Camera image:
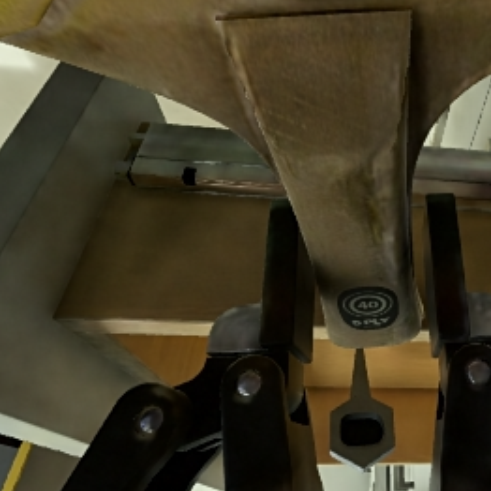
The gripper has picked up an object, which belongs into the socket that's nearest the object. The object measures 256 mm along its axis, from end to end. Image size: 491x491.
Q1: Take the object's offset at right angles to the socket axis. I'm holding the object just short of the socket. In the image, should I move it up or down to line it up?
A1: up
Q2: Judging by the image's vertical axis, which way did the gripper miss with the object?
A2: Down
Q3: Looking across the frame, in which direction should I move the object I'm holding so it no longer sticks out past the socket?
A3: To the left.
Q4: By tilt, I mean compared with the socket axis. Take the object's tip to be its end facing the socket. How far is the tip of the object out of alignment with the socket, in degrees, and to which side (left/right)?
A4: 5.7 degrees, right
